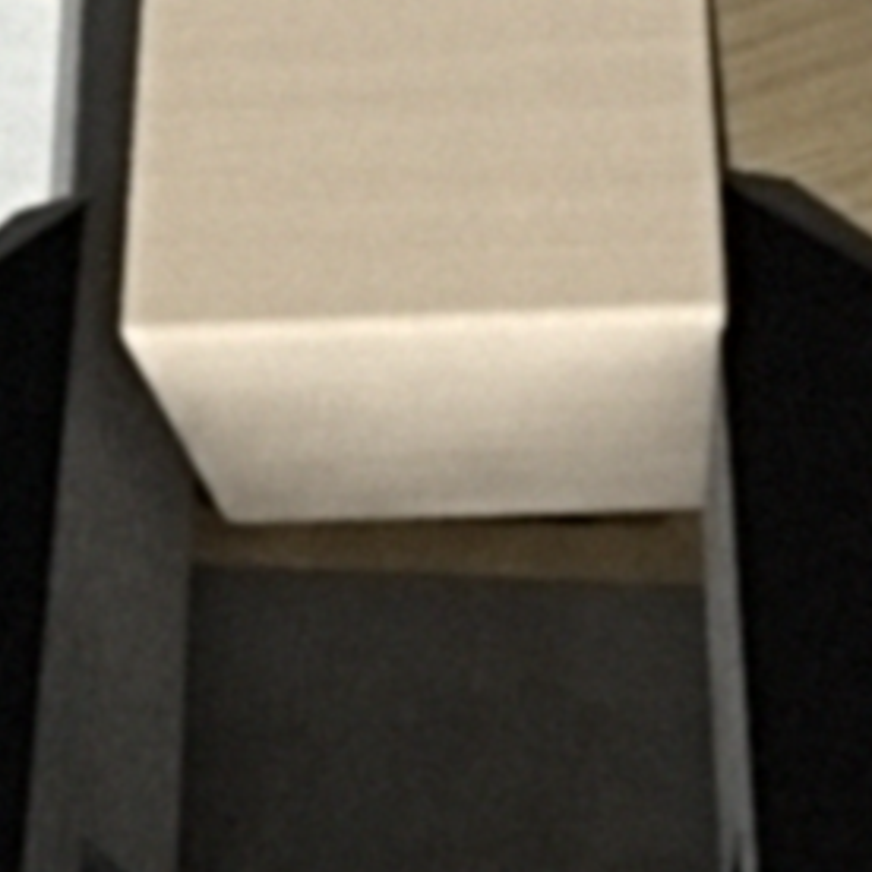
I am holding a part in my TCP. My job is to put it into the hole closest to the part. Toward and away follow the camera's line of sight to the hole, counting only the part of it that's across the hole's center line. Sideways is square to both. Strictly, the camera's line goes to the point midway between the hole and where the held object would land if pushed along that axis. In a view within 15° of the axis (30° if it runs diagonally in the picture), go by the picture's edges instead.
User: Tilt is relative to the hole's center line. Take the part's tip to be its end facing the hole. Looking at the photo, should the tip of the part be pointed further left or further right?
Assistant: It should be pointed further left.
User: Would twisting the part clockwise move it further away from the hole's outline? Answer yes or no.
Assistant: Yes
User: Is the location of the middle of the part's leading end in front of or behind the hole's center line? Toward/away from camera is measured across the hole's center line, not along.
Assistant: in front
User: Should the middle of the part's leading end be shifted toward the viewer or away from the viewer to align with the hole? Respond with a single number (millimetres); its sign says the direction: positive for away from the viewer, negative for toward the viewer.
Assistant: +9
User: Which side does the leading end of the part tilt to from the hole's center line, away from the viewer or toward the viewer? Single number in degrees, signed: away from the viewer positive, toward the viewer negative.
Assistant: +9
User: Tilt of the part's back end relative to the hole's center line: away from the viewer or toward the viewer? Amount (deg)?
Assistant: toward, 9°
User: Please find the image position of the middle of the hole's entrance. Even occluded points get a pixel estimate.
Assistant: (431, 297)
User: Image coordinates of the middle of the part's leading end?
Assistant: (464, 295)
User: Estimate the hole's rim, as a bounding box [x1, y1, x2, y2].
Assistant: [194, 78, 670, 528]
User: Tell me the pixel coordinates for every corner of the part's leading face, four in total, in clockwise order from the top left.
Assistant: (242, 101), (686, 81), (711, 510), (224, 525)
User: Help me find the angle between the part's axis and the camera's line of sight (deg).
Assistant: 24°
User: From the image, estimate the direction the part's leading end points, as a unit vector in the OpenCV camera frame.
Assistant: [0.08, 0.43, 0.90]
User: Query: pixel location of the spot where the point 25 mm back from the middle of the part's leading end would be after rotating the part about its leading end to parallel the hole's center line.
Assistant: (578, 82)
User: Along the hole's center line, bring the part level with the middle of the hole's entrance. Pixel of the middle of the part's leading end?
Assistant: (402, 411)
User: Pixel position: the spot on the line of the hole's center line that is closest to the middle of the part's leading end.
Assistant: (494, 172)
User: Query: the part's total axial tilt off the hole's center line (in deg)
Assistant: 18°
